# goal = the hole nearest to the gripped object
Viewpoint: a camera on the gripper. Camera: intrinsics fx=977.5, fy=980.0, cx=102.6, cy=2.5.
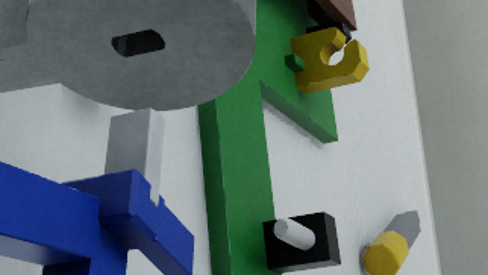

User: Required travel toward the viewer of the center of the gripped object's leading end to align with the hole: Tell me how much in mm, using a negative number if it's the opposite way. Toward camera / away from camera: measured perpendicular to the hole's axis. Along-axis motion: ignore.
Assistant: -1.5

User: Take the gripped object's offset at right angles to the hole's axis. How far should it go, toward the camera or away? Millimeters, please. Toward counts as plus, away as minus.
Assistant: -1.5 mm

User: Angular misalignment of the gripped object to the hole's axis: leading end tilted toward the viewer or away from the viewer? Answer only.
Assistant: toward
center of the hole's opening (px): (138, 43)
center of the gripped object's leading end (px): (137, 119)
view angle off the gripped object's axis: 57°
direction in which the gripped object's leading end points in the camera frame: [0.11, -0.76, 0.64]
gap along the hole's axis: 20.1 mm
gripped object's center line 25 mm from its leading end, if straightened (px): (122, 236)
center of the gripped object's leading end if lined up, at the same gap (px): (127, 122)
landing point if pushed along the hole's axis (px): (148, 40)
